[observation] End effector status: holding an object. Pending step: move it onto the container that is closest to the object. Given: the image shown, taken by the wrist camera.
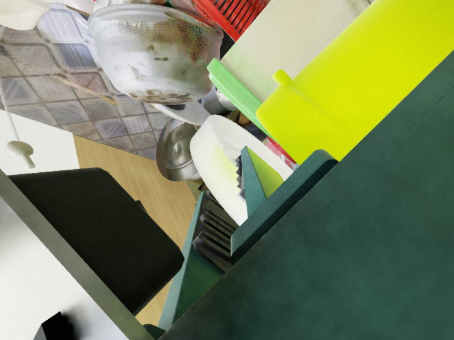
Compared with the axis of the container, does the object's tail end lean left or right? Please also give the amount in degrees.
0 degrees

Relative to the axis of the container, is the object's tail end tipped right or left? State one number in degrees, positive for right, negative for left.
0

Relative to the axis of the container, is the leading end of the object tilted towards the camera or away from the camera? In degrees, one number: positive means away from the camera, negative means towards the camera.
0

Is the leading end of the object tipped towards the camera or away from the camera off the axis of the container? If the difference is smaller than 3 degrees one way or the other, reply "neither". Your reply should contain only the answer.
neither

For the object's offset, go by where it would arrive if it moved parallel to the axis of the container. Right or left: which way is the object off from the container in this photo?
It's off to the left.

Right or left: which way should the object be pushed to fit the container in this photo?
It should be pushed to the right.
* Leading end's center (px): [283, 178]
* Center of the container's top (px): [320, 174]
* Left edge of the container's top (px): [258, 114]
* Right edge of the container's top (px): [387, 239]
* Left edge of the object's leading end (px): [221, 115]
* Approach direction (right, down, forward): [0.68, -0.71, -0.16]
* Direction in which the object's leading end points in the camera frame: [0.69, -0.71, -0.17]

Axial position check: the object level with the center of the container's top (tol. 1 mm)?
No
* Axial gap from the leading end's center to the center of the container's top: 19.1 mm
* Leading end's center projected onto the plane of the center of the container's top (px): [303, 158]
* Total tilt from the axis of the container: 1 degree
